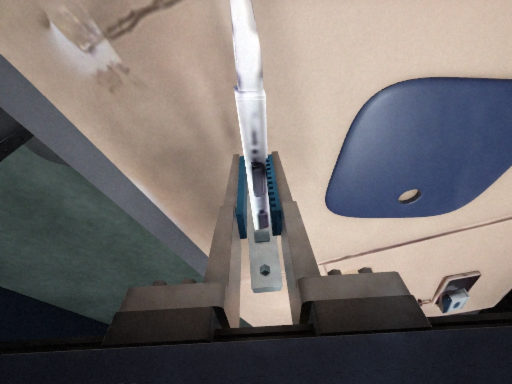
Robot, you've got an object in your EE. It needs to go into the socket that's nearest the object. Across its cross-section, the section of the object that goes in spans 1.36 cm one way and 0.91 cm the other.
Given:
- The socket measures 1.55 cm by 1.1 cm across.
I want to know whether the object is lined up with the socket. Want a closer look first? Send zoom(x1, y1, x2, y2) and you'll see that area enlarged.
zoom(220, 180, 320, 280)
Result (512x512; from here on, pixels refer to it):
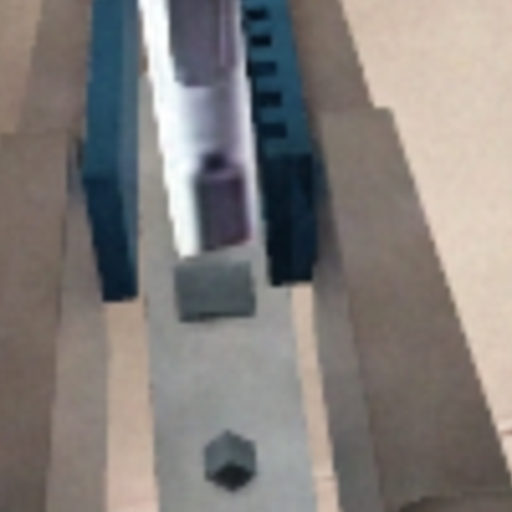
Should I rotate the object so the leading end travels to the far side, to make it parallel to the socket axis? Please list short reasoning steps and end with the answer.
Leading end at (213, 230)
50 mm back along its center line: (201, 57)
If it were straight, that would be at (204, 97)
The difference has a component of 41.6 px to the far side
At about 6.54 px/mm, that's 41.6 / 6.54 = 6.4 mm
Its tail end leans asin(6.4 / 50) = 7° that way, so its leading end points to the near side
So: yes
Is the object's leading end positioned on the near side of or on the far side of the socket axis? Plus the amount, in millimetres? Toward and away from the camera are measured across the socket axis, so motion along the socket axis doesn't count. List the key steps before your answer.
Leading end at (213, 230), socket at (214, 291)
Gap along the axis ≈ 31.2 mm
Pushed straight in, it lands at (218, 287)
Its miss has a component of 3.7 px to the far side
Scale that way ≈ 4.98 px/mm
Offset = 3.7 / 4.98 = 0.7 mm
So: far side, 0.7 mm
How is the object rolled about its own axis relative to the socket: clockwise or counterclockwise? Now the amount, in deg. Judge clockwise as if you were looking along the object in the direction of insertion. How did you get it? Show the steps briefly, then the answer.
Across its leading end, its midline runs from (175, 238) to (252, 224)
Matched to the socket, that would run from (175, 234) to (252, 227)
So it's rolled about 6° counterclockwise
So: counterclockwise, 6°
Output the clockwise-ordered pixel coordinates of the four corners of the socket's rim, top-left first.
(172, 268), (251, 261), (257, 316), (177, 323)
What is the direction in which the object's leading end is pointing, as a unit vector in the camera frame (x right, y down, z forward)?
[0.06, 0.59, 0.80]
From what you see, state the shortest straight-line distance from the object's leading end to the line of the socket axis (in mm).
1.0 mm
